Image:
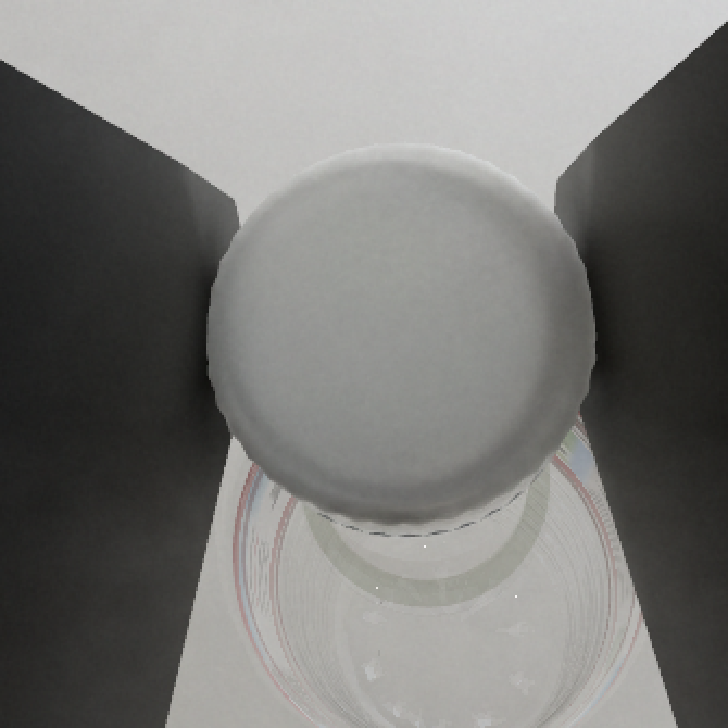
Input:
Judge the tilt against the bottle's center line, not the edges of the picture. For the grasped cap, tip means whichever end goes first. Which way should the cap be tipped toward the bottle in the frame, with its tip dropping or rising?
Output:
dropping
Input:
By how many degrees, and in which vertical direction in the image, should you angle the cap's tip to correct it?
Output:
8° down
